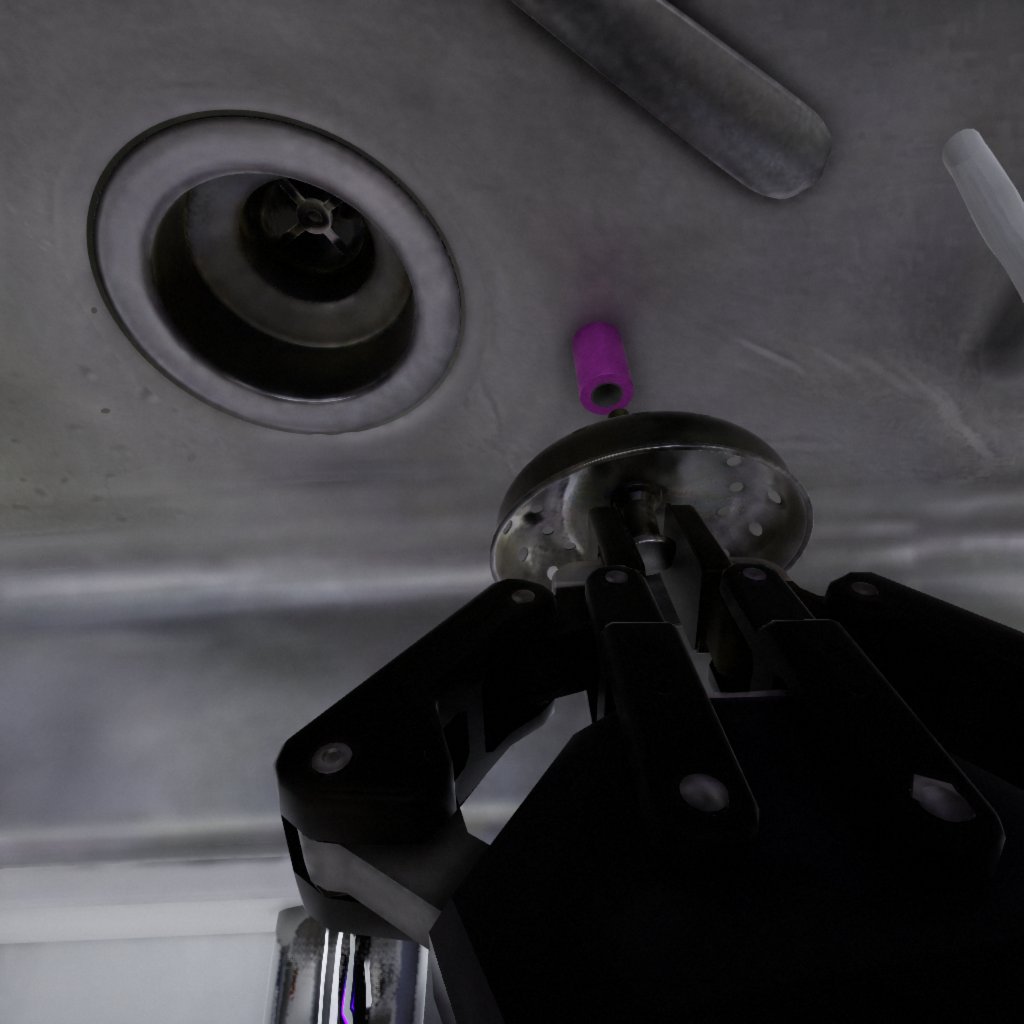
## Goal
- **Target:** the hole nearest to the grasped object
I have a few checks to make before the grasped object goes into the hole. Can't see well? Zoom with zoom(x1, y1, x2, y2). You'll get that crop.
zoom(470, 300, 680, 510)
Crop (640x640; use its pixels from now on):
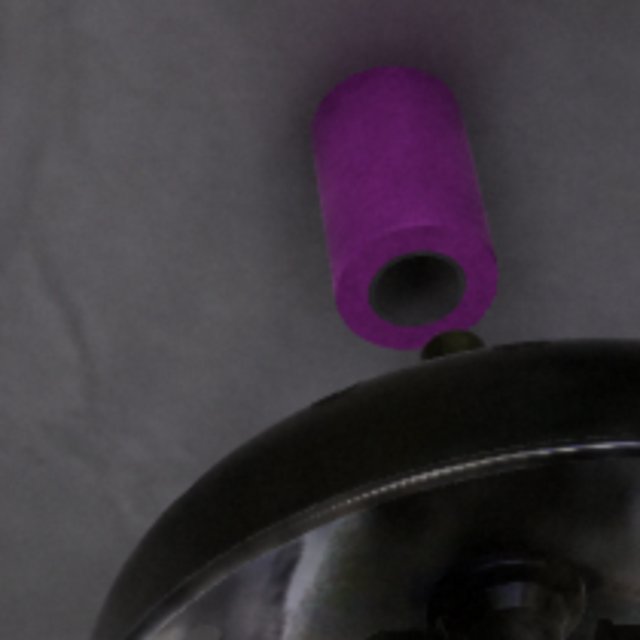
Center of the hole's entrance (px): [417, 289]
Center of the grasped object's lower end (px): [451, 348]
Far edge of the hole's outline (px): [423, 320]
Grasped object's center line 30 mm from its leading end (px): [499, 580]
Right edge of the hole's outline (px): [459, 279]
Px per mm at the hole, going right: 9.8
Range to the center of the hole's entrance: 20.9 cm
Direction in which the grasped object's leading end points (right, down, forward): [-0.04, -0.78, 0.63]
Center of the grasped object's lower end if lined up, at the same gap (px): [434, 379]
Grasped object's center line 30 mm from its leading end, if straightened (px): [498, 580]
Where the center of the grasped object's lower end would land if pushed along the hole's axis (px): [433, 258]
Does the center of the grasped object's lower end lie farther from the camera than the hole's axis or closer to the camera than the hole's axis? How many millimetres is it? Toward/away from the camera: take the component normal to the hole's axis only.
Closer, 3.6 mm
